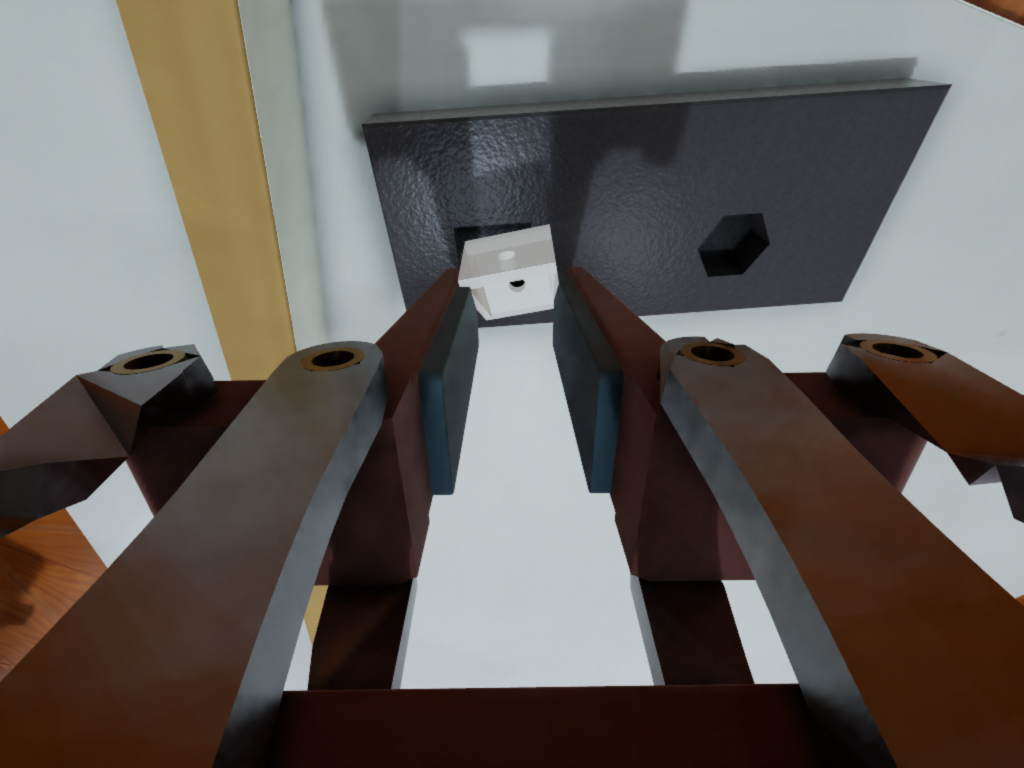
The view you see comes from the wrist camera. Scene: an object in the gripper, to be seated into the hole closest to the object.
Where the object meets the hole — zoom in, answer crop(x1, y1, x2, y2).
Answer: crop(450, 110, 700, 360)
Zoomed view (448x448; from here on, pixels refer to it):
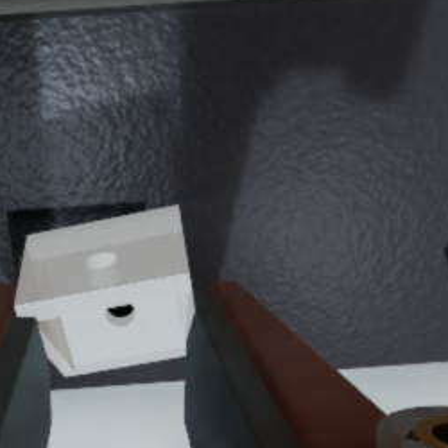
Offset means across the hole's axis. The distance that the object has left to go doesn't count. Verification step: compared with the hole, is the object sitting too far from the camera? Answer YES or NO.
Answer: NO
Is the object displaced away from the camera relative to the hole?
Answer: No
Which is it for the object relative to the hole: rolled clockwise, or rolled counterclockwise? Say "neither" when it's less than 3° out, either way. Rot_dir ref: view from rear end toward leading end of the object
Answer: counterclockwise
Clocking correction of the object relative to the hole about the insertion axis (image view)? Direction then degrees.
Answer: CW 8.9 deg
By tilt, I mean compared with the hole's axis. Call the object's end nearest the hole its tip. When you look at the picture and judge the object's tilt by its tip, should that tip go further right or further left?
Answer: The tip should go further left.
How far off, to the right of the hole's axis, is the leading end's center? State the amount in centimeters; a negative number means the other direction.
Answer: 0.53
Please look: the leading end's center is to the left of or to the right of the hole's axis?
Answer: right
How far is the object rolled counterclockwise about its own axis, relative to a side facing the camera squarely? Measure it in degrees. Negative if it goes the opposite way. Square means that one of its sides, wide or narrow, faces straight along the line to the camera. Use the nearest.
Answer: 10.6
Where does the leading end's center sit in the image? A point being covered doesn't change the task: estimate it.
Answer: (117, 292)
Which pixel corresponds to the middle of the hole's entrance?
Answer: (81, 274)
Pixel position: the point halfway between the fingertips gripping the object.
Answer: (117, 362)
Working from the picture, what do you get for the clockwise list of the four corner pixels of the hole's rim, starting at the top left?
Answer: (6, 210), (145, 201), (148, 331), (24, 340)
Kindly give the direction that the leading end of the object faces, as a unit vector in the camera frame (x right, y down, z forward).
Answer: [0.00, -0.67, 0.74]
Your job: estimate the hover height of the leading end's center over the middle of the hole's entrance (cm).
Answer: 1.66 cm
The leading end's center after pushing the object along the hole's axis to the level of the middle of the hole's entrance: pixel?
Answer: (111, 246)
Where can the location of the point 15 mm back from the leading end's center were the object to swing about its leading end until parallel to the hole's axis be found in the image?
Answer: (124, 344)
